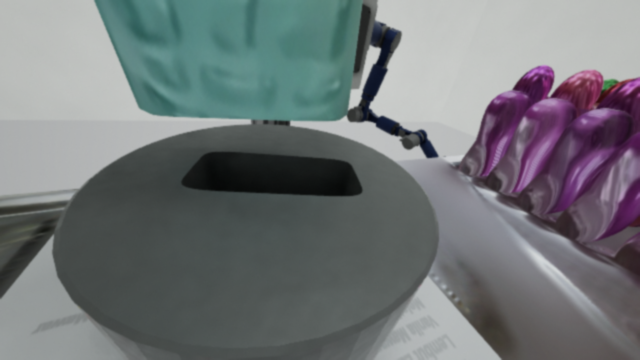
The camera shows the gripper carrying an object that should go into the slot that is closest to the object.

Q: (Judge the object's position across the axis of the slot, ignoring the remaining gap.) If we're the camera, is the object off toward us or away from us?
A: away from us
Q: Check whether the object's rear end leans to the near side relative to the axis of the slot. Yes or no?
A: yes
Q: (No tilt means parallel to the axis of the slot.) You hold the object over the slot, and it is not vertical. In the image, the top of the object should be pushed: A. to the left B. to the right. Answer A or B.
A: B
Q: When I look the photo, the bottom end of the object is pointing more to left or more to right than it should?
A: right
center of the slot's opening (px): (279, 171)
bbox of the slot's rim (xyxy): [173, 149, 366, 198]
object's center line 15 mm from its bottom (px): (249, 55)
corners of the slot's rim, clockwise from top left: (207, 149), (349, 160), (366, 198), (173, 189)
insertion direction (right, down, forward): [-0.12, 0.85, 0.52]
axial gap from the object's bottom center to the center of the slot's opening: 0.0217 m
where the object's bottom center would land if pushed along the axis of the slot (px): (256, 164)
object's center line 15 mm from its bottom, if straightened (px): (252, 55)
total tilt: 4.6°
